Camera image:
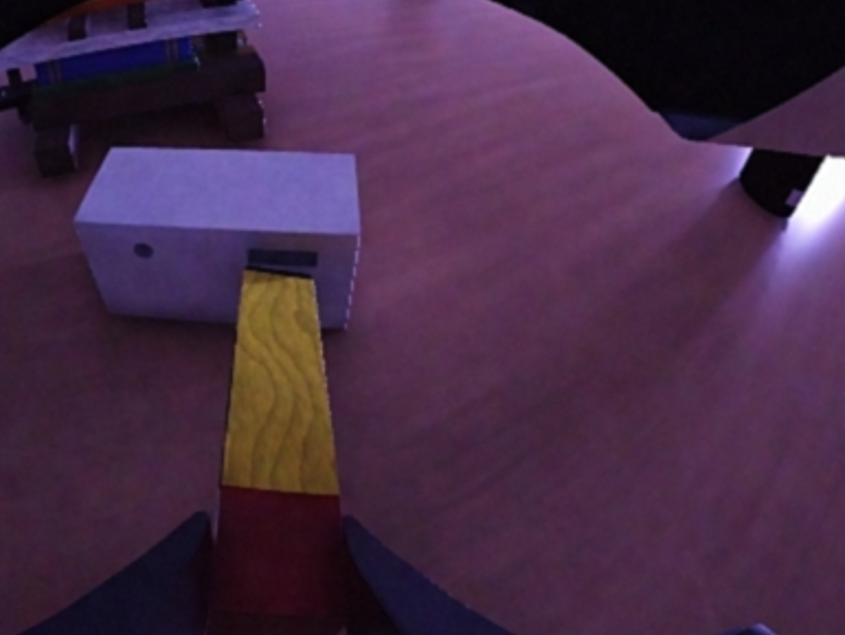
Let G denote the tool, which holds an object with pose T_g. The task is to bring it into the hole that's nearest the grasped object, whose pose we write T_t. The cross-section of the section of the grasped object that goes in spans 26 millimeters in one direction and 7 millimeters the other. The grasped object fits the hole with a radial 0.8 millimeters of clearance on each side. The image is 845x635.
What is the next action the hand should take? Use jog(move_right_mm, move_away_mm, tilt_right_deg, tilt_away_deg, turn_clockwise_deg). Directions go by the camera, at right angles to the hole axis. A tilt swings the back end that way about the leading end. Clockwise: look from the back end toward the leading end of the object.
jog(0.9, 0.2, -2, 16, -10)
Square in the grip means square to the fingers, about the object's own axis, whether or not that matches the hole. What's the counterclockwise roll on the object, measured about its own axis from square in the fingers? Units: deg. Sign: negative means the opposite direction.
-10
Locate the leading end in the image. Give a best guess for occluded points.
(278, 270)
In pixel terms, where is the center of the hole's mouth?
(281, 258)
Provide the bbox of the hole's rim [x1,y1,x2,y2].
[245, 248, 318, 267]
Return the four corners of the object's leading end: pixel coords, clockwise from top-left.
(246, 263), (310, 273), (309, 277), (246, 267)
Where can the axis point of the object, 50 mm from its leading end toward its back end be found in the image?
(277, 361)
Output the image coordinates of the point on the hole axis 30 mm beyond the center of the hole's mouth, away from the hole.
(276, 321)
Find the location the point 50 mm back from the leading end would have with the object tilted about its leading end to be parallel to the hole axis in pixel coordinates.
(268, 388)
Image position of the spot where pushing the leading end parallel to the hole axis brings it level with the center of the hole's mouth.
(279, 257)
